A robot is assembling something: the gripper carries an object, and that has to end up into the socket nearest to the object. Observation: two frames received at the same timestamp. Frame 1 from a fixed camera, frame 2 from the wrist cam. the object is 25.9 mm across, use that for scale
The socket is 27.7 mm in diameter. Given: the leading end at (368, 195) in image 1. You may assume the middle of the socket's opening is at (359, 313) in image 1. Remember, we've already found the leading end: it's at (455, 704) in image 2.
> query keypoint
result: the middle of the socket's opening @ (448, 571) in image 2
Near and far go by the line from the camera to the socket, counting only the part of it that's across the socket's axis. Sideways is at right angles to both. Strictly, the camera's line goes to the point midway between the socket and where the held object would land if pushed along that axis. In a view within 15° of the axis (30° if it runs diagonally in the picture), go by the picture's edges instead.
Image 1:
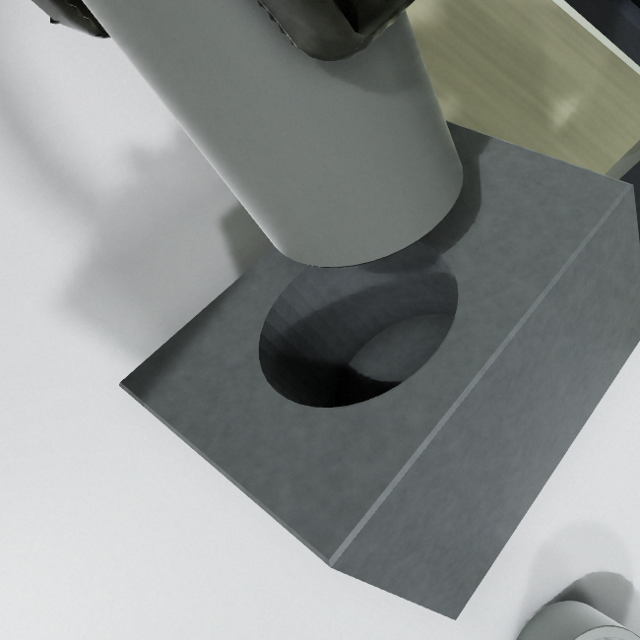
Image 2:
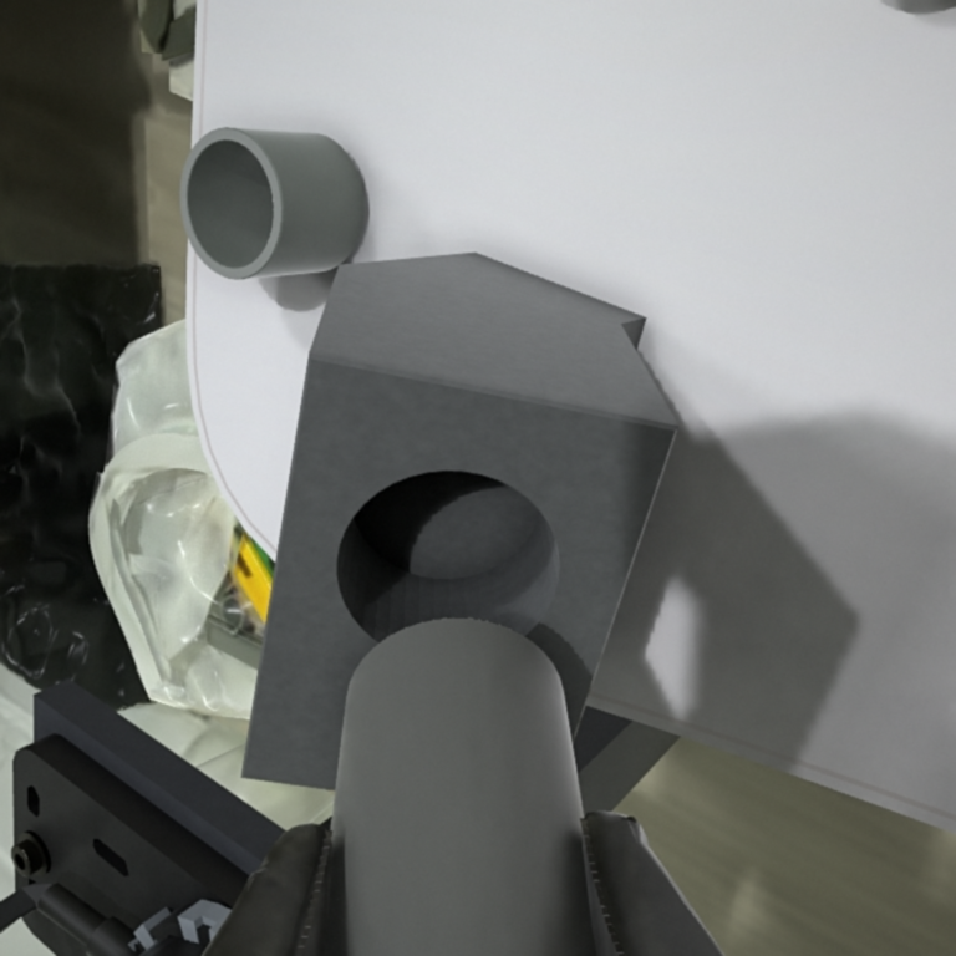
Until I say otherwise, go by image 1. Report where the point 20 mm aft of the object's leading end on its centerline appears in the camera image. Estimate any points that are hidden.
(291, 56)
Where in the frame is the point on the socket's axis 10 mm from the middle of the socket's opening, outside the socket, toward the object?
(322, 269)
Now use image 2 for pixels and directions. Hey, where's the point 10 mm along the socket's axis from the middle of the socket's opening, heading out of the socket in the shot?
(449, 615)
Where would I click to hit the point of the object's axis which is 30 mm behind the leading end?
(460, 918)
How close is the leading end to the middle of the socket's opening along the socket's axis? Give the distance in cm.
1.10 cm
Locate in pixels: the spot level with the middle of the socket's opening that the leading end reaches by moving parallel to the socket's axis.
(453, 650)
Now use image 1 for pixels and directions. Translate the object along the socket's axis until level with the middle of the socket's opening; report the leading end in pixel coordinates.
(400, 248)
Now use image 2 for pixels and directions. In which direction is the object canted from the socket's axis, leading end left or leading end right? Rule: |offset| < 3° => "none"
none
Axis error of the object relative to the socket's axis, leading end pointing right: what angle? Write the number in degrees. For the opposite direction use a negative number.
0
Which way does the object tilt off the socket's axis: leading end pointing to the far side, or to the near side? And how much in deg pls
Near side, 3°
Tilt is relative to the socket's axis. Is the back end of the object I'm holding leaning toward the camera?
No.
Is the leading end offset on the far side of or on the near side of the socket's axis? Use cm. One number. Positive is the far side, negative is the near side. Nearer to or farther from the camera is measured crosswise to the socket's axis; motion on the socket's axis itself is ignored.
1.19
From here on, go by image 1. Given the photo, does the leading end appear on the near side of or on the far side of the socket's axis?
Far side
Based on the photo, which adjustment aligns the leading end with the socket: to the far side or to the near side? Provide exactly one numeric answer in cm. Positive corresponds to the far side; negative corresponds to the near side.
-0.68
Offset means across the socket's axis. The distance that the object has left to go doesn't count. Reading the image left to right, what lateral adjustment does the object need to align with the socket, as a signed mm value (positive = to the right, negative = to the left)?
-9.8 mm
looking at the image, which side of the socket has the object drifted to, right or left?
right
